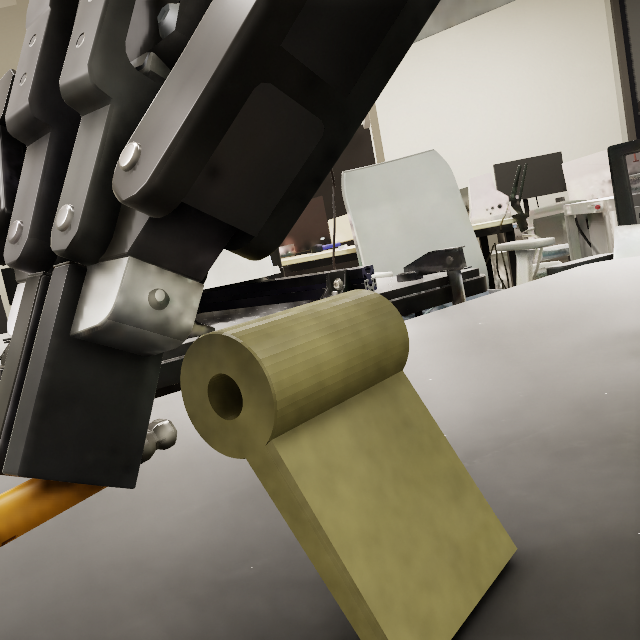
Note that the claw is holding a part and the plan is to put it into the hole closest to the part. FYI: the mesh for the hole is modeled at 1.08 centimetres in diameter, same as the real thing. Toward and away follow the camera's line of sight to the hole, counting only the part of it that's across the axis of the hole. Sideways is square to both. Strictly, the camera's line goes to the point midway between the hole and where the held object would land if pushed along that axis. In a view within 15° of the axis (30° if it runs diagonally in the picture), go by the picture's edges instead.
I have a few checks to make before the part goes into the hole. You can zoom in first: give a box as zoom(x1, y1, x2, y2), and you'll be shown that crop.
zoom(160, 350, 300, 490)
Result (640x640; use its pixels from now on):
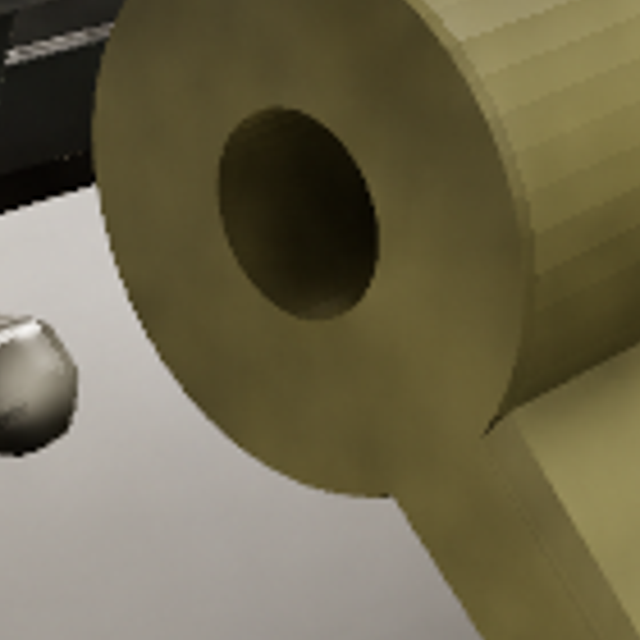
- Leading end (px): x=47, y=363
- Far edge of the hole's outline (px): x=228, y=243
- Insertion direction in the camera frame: [0.59, -0.20, 0.78]
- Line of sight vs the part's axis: 60°
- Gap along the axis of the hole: 15.9 mm
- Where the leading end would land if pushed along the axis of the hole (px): x=299, y=255

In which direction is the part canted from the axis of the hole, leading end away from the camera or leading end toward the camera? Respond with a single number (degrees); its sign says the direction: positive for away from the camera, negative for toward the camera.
-6

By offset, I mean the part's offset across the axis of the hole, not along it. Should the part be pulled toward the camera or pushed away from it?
pulled

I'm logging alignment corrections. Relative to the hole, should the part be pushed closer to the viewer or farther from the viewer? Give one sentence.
It should be pushed closer to the viewer.

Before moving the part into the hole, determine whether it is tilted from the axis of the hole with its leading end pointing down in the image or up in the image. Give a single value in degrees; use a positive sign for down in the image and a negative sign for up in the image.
-4
